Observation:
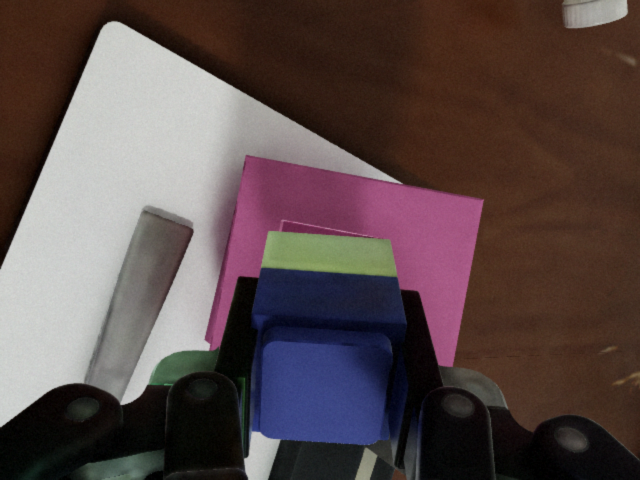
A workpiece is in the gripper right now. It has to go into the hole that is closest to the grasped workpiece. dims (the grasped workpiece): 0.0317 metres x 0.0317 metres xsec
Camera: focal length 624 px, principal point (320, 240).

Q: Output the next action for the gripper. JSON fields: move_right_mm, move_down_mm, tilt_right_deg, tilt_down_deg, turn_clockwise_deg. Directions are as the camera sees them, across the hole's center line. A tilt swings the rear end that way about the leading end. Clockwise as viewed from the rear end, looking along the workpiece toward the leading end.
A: {"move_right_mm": -0.3, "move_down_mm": -0.1, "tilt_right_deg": 1, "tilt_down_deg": -26, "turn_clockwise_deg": 6}
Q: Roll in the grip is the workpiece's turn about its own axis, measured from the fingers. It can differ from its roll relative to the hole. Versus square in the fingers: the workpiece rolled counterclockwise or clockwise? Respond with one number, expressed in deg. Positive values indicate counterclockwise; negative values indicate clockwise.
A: 1
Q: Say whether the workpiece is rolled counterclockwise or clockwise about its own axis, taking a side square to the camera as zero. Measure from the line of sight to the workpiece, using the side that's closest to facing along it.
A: clockwise
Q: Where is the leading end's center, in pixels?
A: (324, 287)
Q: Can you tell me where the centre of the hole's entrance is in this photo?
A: (323, 280)
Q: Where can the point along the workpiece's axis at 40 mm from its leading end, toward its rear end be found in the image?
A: (323, 383)
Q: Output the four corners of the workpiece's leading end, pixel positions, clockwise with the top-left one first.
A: (268, 230), (390, 238), (376, 339), (264, 331)
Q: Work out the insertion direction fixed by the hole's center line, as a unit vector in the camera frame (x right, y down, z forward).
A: [0.00, 0.00, 1.00]
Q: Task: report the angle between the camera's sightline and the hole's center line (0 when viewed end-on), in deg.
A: 4 deg
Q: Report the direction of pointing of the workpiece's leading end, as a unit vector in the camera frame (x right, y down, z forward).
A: [0.01, -0.44, 0.90]
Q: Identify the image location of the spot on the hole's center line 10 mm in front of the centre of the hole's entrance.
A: (323, 282)
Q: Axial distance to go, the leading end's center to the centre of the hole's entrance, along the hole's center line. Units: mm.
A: Can't tell exactly from nearly end-on: probably 22 to 42 mm. A look from the side would settle it.
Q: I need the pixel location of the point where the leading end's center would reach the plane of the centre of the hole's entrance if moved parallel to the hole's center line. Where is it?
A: (324, 281)
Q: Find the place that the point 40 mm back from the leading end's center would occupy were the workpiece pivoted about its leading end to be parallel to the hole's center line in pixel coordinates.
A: (326, 301)
